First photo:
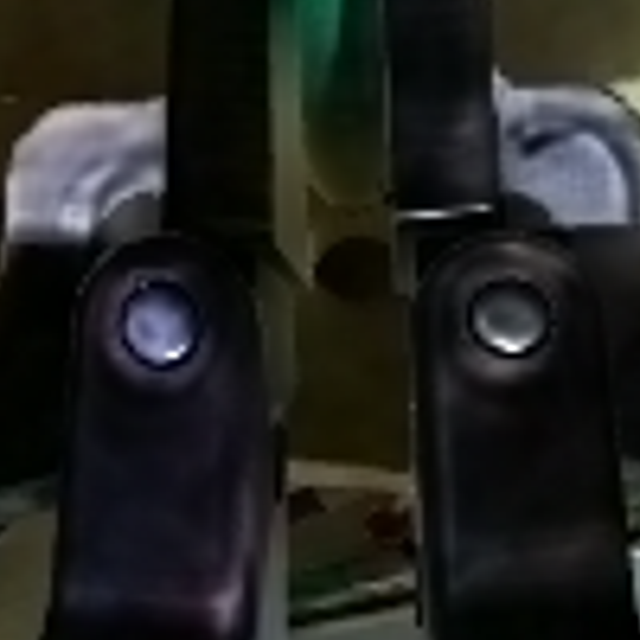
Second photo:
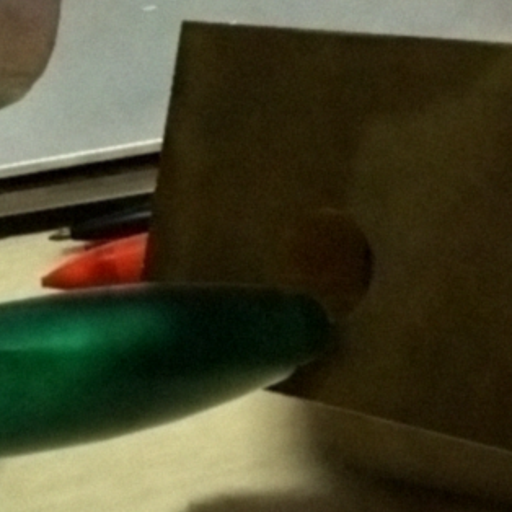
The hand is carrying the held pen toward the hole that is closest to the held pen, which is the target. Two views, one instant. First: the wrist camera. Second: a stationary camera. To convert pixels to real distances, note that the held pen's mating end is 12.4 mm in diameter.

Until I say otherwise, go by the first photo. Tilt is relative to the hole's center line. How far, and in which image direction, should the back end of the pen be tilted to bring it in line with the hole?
2° to the right

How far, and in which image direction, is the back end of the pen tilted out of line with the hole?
2° to the left

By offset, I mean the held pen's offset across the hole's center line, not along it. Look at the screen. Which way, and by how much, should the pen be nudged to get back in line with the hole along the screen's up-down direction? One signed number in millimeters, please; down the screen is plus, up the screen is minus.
+6.9 mm

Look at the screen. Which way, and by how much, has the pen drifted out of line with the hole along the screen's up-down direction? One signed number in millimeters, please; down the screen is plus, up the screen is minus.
-6.9 mm

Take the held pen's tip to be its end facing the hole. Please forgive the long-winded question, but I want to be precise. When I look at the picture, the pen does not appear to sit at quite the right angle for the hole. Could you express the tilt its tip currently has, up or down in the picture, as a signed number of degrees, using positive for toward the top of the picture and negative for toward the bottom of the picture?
-4°

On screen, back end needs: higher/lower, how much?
Lower, 4°
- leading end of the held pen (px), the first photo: (355, 189)
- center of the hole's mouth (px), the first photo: (361, 249)
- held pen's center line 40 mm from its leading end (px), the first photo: (343, 59)
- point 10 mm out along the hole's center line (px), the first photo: (361, 232)
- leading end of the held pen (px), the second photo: (304, 326)
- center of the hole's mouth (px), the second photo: (322, 265)
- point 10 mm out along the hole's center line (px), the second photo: (275, 262)
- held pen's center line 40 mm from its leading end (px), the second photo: (65, 369)
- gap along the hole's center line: 3.9 mm
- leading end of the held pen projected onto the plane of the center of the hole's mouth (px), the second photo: (322, 326)
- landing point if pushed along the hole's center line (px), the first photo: (355, 197)

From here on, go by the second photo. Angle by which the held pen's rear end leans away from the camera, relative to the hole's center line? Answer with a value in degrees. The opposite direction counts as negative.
-1

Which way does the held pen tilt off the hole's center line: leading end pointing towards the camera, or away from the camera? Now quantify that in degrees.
away, 1 deg
